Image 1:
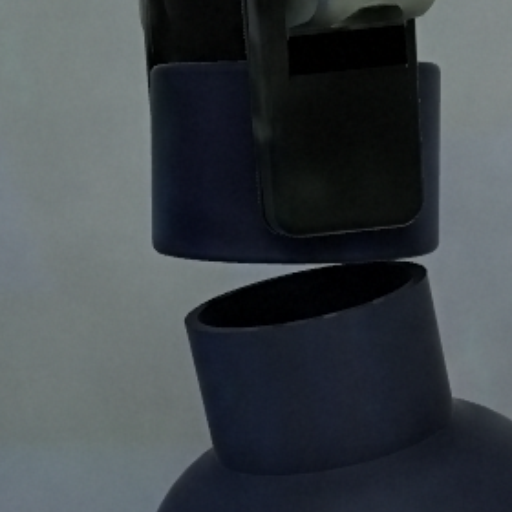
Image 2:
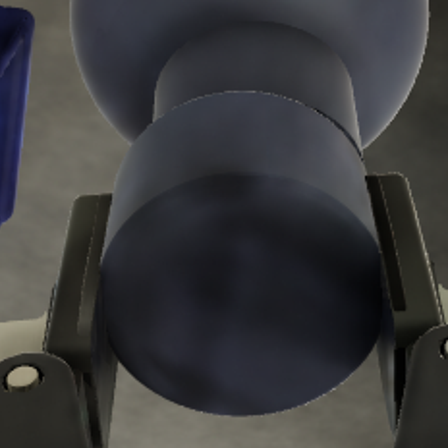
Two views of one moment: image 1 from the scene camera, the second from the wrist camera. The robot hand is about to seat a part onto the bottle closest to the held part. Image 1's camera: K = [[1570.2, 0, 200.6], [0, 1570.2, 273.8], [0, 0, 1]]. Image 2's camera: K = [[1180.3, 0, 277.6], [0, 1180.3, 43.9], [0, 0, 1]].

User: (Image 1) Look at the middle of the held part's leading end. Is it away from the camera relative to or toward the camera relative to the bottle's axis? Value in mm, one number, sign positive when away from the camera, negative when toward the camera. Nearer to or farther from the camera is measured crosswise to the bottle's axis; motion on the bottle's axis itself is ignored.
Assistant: 2.9
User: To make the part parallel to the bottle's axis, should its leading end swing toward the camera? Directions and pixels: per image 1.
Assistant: No
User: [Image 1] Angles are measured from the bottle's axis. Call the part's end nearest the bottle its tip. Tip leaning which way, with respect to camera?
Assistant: Toward the camera.
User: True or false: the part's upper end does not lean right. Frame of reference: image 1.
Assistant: false
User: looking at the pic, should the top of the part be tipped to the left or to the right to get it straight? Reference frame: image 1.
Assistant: left
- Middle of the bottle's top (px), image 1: (304, 294)
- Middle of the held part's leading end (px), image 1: (294, 250)
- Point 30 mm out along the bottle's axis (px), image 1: (262, 94)
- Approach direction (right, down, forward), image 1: [0.22, 0.96, 0.18]
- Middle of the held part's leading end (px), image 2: (242, 204)
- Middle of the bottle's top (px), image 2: (257, 181)
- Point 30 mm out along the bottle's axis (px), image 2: (264, 319)
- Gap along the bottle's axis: 6.2 mm
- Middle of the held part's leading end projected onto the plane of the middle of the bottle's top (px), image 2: (241, 178)
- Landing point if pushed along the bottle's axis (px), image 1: (303, 290)
